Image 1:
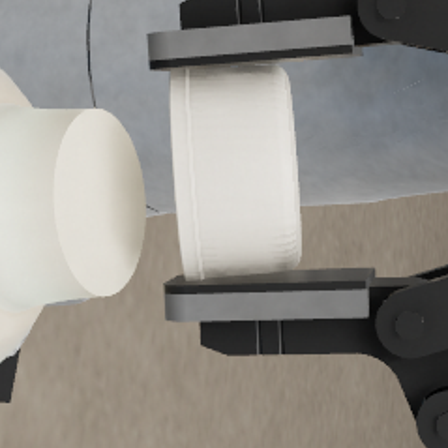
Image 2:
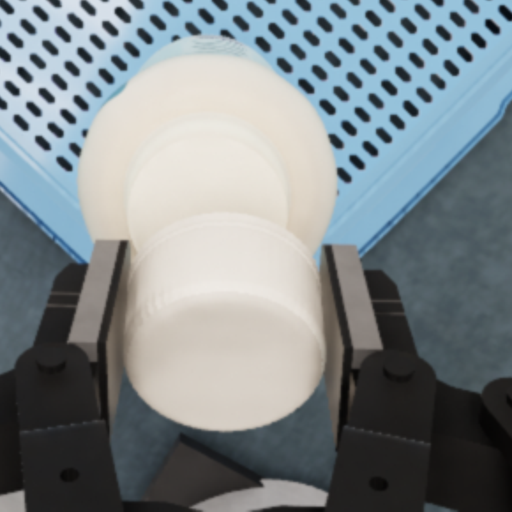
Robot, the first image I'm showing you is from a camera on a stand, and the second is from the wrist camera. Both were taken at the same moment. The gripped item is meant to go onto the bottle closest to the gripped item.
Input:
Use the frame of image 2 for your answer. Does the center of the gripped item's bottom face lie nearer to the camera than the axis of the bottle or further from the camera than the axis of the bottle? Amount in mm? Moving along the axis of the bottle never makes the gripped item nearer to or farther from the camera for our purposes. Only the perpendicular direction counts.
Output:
Further, 13.3 mm

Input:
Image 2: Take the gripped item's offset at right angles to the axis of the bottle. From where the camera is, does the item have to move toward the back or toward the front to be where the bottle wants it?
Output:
front

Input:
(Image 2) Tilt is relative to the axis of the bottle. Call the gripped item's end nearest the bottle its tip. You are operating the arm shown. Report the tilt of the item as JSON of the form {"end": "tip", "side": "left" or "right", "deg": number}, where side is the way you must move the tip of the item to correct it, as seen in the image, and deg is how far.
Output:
{"end": "tip", "side": "left", "deg": 2}

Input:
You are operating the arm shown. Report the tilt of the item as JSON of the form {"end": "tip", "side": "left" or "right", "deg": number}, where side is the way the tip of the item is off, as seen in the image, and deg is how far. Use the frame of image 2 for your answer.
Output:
{"end": "tip", "side": "right", "deg": 2}

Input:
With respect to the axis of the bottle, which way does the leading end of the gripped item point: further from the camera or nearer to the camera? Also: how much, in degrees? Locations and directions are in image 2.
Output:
Nearer, 24°

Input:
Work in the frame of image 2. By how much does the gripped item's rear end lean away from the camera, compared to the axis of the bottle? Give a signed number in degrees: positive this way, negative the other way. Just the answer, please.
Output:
24

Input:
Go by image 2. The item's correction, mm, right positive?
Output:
-2.9 mm

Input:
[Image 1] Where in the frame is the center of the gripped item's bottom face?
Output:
[178, 175]

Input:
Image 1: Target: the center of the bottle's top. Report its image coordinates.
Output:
[102, 202]

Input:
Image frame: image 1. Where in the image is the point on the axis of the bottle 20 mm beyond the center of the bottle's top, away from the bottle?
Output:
[200, 196]

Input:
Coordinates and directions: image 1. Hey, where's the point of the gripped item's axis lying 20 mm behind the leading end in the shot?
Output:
[285, 167]

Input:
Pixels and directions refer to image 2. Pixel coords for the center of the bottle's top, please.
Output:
[207, 215]

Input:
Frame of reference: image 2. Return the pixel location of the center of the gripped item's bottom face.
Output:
[223, 288]

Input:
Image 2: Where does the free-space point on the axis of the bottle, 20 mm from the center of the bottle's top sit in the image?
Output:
[207, 240]

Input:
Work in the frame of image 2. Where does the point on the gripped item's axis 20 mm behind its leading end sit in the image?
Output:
[224, 361]

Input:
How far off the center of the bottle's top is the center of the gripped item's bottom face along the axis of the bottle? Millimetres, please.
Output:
9.5 mm

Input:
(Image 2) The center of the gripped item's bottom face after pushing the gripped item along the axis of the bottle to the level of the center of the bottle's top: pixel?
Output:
[223, 274]

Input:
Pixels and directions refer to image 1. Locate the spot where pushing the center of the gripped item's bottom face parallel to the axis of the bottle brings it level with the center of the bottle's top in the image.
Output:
[133, 178]
